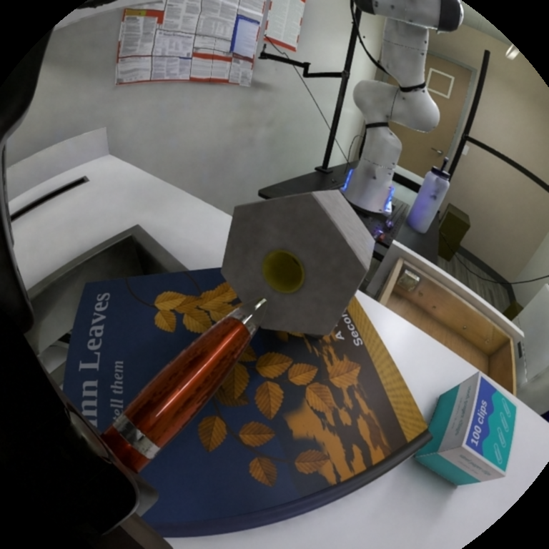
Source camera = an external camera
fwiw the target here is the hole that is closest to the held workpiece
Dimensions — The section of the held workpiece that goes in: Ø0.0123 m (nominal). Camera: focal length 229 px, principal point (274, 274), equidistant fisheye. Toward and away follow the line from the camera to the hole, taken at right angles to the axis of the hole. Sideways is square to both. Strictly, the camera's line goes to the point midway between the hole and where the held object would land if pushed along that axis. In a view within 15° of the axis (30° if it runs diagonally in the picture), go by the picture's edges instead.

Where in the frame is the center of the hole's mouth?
(282, 272)
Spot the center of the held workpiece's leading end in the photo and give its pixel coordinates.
(262, 301)
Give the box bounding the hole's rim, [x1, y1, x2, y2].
[264, 252, 301, 290]
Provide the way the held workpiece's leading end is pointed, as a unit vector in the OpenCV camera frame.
[0.47, -0.47, 0.74]
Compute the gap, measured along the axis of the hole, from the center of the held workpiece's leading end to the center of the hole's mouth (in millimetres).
13.7
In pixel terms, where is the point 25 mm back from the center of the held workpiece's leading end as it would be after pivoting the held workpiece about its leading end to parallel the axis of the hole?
(214, 344)
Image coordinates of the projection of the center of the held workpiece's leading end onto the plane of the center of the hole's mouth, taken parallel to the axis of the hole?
(280, 285)
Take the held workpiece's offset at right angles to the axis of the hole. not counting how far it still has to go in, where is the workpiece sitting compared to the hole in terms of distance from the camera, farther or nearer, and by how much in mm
farther, 4.5 mm
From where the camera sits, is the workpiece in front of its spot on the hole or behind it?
behind
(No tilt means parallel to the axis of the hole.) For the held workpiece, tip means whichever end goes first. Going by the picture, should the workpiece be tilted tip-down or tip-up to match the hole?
tip-down
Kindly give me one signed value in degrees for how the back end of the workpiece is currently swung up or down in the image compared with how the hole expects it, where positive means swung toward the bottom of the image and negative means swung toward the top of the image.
+4°
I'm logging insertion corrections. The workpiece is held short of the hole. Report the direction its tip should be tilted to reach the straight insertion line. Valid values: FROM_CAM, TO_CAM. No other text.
FROM_CAM
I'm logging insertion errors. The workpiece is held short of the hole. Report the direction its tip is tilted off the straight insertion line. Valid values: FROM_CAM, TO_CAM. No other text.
TO_CAM
